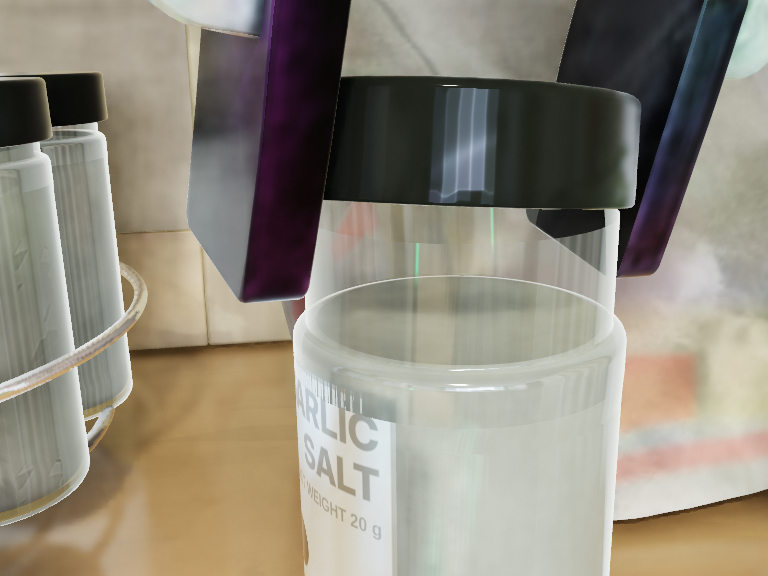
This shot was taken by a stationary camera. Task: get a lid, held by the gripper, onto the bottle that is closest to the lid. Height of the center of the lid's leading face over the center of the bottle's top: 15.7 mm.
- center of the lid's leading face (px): [443, 198]
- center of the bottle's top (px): [457, 313]
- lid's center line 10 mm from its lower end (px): [447, 115]
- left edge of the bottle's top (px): [295, 312]
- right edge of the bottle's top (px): [623, 315]
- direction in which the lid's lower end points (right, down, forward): [-0.04, 0.99, 0.14]
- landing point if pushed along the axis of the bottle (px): [442, 319]
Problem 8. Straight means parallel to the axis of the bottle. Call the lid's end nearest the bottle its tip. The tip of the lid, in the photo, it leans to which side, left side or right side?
left
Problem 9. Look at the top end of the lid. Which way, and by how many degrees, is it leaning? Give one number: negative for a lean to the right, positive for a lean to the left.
-2°
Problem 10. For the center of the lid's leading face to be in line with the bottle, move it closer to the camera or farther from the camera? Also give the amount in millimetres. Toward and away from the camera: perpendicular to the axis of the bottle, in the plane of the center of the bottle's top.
2.6 mm farther
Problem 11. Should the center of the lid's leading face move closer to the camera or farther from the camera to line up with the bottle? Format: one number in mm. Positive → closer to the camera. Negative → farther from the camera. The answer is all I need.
-2.6
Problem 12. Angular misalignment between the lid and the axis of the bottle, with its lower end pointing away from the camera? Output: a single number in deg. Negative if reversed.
-8
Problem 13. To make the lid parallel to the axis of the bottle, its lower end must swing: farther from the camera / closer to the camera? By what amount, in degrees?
8 deg farther
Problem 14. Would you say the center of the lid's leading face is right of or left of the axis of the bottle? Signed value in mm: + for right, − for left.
-1.8
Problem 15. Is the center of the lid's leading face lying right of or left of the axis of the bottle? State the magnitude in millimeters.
1.8 mm left
